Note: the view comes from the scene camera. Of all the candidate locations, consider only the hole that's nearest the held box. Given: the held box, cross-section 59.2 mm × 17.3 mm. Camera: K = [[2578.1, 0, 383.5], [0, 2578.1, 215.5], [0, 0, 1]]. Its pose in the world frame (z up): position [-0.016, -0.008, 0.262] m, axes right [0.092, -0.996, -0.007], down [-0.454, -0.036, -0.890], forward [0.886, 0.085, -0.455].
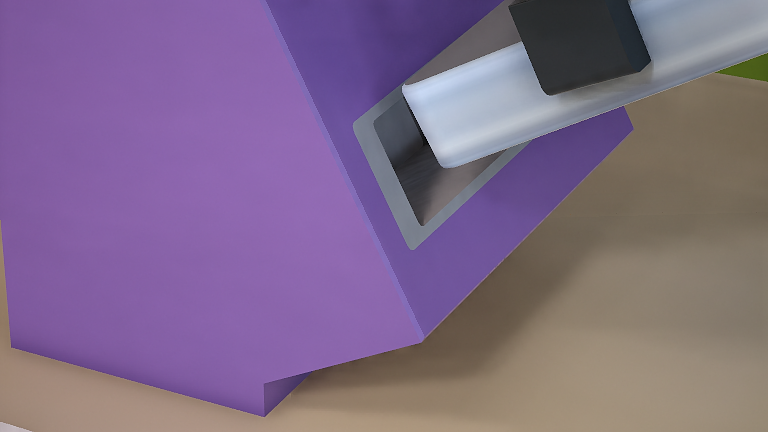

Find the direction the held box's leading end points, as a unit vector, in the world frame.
[0.32, 0.80, -0.50]
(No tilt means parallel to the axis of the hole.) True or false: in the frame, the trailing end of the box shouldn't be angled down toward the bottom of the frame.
False
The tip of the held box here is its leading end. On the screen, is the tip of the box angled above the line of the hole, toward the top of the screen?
No
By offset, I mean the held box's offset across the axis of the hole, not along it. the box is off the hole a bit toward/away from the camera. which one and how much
toward, 5 mm
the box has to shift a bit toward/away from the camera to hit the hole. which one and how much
away, 5 mm
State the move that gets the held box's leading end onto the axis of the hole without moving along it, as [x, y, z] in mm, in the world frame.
[2.3, -4.4, -6.2]
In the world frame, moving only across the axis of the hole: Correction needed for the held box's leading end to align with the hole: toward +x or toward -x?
+x
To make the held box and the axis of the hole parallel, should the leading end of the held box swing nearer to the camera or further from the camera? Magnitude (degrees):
Nearer, 1°
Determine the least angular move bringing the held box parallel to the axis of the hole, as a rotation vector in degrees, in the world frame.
[3, -1, 0]
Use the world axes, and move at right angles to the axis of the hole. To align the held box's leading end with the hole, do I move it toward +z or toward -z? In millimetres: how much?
-z, 6 mm
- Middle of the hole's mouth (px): (470, 111)
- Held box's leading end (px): (477, 77)
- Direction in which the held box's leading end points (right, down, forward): [-0.77, 0.28, 0.58]
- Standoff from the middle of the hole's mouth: 7 mm
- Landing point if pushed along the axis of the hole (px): (447, 87)
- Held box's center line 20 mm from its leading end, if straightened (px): (563, 48)
